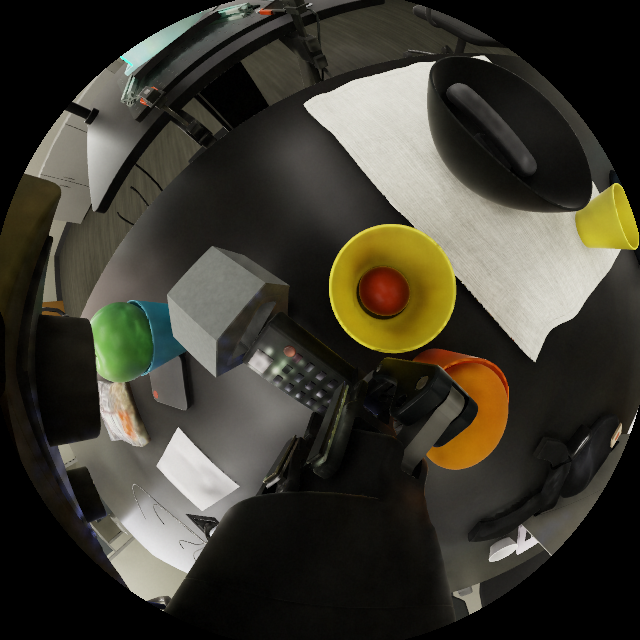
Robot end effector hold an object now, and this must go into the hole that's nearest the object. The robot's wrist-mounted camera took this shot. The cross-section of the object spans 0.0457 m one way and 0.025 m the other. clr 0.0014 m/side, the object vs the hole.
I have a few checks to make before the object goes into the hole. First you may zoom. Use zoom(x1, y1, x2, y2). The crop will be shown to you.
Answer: zoom(190, 270, 370, 450)
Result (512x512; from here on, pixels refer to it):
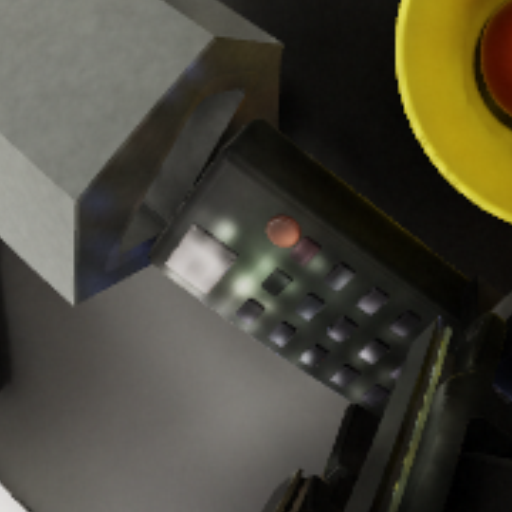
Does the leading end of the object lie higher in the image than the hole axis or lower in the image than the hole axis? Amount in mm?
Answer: lower, 0.7 mm
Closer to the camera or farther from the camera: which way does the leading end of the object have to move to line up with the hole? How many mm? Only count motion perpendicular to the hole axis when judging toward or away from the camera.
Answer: Hard to tell from this view: probably between 12.0 mm closer and 2.0 mm closer. A closer look or another angle would help.
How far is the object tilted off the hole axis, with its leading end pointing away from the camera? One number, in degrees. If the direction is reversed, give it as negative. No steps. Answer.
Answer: -13.8
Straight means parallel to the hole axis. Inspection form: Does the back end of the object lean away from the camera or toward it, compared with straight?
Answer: The back end leans 13.8° away from the camera.
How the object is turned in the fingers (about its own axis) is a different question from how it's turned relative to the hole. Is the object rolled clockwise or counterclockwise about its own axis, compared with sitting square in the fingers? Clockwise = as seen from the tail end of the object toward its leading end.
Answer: counterclockwise
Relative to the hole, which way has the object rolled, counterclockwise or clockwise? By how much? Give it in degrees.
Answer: counterclockwise, 12.6°
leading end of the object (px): [197, 186]
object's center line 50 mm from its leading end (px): [347, 299]
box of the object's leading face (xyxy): [146, 117, 250, 254]
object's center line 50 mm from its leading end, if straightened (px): [353, 301]
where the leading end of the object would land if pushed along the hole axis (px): [186, 178]
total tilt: 13.8°
